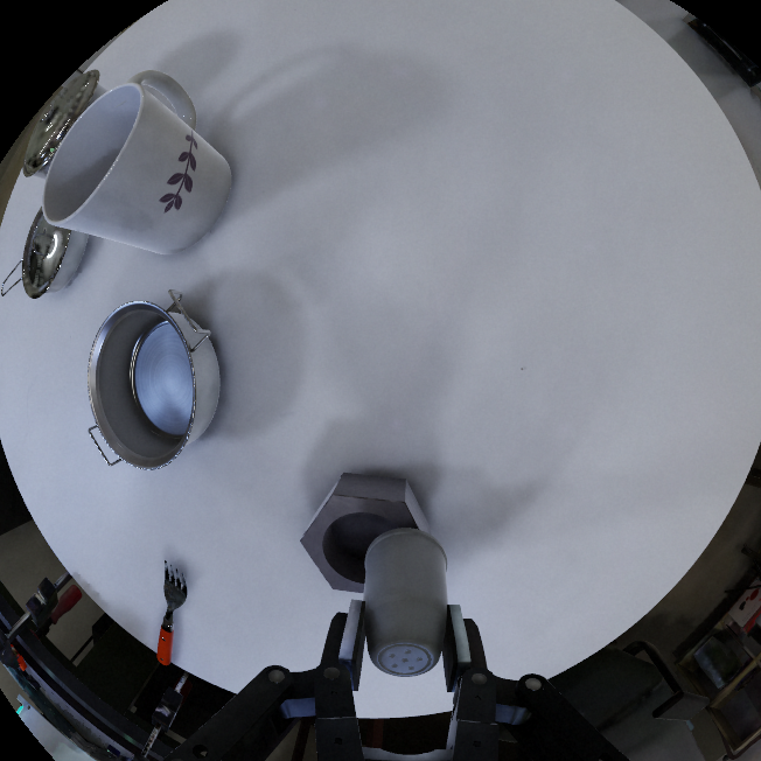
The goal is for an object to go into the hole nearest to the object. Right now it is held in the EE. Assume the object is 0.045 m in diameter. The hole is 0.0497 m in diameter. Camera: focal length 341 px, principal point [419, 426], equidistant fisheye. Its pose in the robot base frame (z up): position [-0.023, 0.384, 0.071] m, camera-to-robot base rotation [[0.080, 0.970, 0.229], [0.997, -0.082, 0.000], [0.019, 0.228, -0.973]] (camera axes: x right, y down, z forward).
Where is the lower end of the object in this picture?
[406, 561]
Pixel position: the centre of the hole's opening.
[365, 550]
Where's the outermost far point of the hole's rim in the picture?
[362, 583]
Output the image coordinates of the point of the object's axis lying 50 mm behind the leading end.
[405, 623]
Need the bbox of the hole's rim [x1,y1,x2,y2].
[322, 512, 409, 583]
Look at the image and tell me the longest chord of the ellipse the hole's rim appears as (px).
88 px
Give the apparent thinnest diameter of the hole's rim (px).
70 px
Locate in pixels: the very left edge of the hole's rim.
[322, 544]
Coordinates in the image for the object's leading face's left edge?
[365, 556]
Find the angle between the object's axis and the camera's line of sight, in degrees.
34°
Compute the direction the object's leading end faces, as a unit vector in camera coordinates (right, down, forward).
[-0.02, -0.20, 0.98]
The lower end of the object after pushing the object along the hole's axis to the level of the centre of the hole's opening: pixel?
[406, 557]
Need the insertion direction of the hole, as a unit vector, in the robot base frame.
[0.00, 0.00, -1.00]
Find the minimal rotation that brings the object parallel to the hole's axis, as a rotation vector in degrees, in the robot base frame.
[0, 2, 0]
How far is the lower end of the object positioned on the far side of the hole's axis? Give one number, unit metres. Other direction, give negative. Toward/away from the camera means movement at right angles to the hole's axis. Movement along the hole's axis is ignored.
0.0008
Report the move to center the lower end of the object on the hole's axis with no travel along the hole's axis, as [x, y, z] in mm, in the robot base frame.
[-5.9, -22.5, 0.0]
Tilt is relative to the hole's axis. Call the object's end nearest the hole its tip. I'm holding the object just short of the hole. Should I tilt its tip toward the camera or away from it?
Toward the camera.
